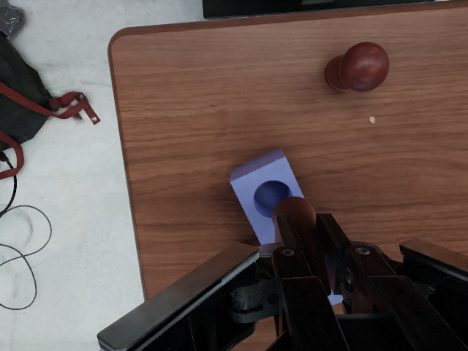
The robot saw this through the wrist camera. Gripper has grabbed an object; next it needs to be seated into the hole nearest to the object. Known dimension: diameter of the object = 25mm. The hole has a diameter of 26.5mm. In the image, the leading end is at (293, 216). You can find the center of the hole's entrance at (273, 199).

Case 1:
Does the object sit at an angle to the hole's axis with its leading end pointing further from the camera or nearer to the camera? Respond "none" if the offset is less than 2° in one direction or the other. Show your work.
If it were straight, the object would be seen about 22° from end-on
It's seen about 23° from end-on
Its tail end leans 23 - 22 = 1° further from the camera, so its leading end points nearer to the camera
Answer: none
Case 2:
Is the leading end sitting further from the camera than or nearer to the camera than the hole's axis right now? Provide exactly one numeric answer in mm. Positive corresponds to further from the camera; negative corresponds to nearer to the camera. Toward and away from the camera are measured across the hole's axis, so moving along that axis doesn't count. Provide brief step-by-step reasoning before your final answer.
Leading end at (293, 216), hole at (273, 199)
Gap along the axis ≈ 32.0 mm
Pushed straight in, it lands at (286, 200)
Its miss has a component of 5.1 px further from the camera
Scale that way ≈ 1.43 px/mm
Offset = 5.1 / 1.43 = 3.6 mm
Answer: 3.6
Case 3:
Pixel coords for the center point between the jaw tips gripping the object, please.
(302, 232)
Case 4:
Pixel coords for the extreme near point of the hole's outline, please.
(266, 181)
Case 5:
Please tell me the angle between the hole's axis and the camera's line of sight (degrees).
18°
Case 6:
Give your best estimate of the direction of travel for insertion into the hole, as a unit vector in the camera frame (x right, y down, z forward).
[0.03, -0.23, 0.97]
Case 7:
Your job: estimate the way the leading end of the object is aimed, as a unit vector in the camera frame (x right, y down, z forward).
[0.01, -0.24, 0.97]
